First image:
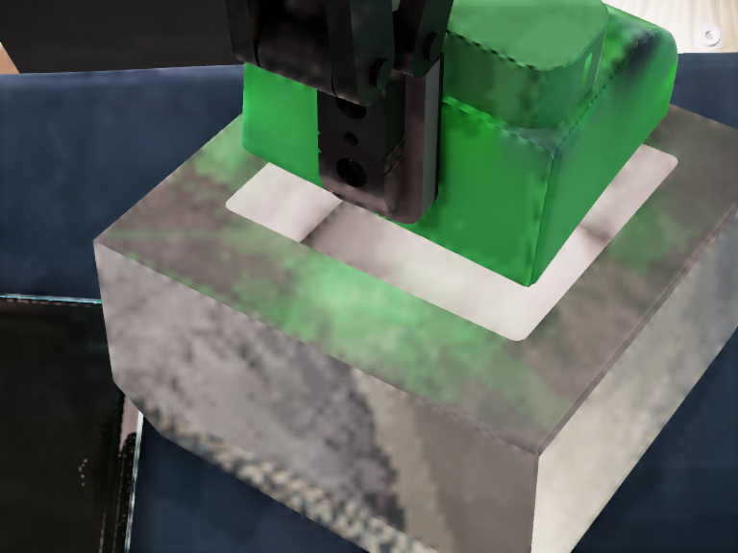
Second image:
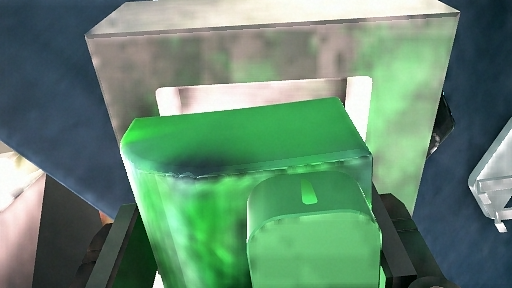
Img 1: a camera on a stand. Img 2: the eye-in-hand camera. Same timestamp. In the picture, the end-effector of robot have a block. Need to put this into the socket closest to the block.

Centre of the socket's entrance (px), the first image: [453, 182]
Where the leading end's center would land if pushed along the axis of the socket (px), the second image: [248, 185]
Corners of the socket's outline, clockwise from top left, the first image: [218, 205], [396, 46], [681, 159], [520, 344]
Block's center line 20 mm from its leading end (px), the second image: [248, 239]
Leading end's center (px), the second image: [248, 199]
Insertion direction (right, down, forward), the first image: [0.01, 0.73, 0.68]
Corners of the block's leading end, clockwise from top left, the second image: [132, 117], [339, 94], [341, 264], [178, 279]

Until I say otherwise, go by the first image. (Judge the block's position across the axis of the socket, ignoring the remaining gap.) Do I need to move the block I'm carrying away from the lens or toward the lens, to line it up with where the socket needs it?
I need to move it toward the lens.

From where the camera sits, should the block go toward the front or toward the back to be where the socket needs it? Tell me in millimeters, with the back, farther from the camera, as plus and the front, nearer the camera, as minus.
-7.7 mm
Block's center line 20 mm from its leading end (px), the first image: [468, 56]
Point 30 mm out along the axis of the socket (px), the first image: [456, 63]
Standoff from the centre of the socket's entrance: 7.2 mm
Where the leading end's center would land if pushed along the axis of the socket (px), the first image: [456, 158]

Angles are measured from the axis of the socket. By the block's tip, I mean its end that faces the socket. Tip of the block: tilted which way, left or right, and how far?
5° to the left

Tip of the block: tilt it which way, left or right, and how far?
5° to the right
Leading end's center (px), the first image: [457, 131]

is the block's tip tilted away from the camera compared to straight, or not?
yes
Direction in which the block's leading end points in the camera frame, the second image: [-0.01, -0.45, 0.89]
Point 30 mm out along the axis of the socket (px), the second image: [271, 242]

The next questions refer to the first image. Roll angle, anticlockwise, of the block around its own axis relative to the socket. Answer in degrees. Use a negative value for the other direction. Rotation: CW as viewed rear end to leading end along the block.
3

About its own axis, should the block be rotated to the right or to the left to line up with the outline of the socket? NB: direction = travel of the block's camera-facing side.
Left
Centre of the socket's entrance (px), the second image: [267, 176]

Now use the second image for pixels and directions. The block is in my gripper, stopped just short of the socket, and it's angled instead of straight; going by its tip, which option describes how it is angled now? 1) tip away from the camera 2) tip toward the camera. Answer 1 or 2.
1

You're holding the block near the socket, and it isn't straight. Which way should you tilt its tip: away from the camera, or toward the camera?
toward
